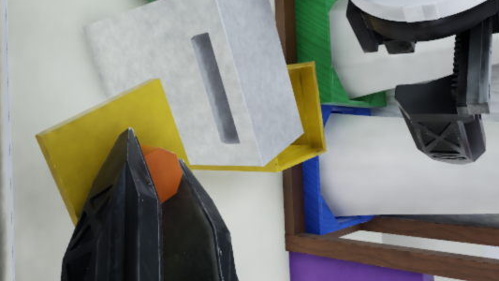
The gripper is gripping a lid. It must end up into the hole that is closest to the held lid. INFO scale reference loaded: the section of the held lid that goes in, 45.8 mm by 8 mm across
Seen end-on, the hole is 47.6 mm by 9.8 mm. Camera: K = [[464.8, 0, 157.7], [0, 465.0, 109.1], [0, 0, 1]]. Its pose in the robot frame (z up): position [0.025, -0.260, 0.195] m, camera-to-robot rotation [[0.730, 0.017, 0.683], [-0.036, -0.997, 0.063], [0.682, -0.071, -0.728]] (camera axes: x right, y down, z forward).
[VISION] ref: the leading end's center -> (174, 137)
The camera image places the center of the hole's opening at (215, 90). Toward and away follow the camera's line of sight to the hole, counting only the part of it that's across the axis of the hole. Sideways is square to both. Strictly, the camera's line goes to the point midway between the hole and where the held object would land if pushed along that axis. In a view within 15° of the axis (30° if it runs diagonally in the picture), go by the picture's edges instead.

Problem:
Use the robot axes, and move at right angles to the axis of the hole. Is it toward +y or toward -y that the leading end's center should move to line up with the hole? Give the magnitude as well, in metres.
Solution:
+y, 0.007 m

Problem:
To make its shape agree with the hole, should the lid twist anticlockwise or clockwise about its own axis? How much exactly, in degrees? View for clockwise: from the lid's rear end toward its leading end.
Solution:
anticlockwise, 1°

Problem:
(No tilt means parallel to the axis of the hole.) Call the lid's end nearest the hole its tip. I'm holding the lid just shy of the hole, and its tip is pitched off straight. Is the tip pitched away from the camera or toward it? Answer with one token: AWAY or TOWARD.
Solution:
TOWARD

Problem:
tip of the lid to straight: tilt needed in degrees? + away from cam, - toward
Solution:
+11°

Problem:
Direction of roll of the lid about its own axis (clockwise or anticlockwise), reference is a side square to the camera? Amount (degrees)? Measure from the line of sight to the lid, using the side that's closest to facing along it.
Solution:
clockwise, 21°

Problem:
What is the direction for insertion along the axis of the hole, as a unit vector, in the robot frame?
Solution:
[0.93, 0.37, 0.00]

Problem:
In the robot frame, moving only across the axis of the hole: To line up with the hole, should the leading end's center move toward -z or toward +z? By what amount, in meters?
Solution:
-z, 0.003 m

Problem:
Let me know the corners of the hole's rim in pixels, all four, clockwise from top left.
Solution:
(189, 36), (208, 32), (240, 143), (221, 144)

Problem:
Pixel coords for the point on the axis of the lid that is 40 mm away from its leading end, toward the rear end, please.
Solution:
(81, 192)

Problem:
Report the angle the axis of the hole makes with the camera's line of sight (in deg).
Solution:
42°

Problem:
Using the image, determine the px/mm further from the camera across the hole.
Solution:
1.8

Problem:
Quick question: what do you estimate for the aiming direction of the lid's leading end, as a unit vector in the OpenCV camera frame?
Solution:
[0.76, -0.41, 0.50]

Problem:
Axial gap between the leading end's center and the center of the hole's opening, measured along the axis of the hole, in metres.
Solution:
0.032 m

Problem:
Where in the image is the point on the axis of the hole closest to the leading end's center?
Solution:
(163, 119)

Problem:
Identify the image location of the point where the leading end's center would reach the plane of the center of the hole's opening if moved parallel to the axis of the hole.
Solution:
(225, 106)
